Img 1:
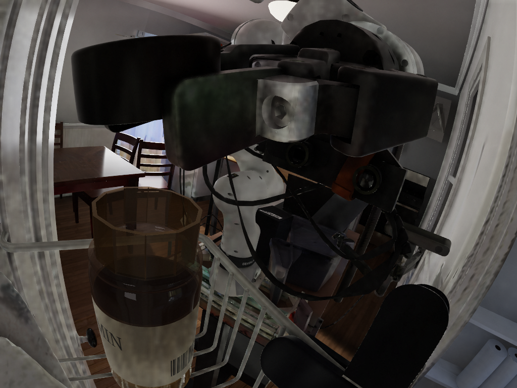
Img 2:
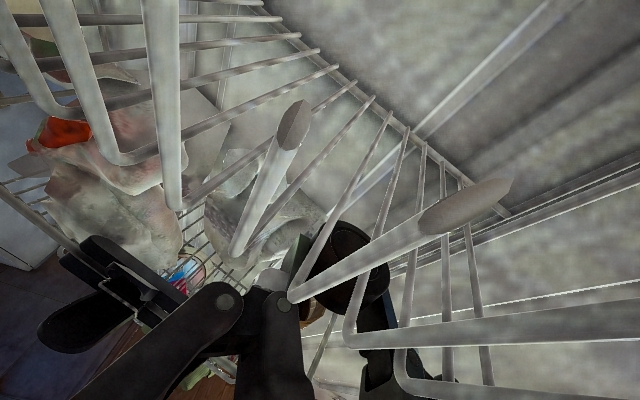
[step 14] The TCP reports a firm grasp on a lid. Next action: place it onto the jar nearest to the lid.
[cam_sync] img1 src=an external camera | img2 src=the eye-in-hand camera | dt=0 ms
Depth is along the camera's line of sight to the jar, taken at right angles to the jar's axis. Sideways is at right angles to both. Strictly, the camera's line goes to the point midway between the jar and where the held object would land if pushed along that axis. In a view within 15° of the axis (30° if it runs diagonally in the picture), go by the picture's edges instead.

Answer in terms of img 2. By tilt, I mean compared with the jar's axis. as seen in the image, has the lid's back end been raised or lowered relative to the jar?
it's been raised.

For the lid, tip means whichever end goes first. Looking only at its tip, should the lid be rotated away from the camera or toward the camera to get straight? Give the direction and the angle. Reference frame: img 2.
Away from the camera, 12°

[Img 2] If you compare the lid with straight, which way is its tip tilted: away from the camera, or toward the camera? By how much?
Toward the camera, 12 degrees

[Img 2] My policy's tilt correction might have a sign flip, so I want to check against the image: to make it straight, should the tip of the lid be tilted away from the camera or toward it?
The tip should be tilted away from the camera.

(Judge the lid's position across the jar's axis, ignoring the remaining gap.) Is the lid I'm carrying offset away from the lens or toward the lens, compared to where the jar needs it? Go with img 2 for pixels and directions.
It's offset away from the lens.
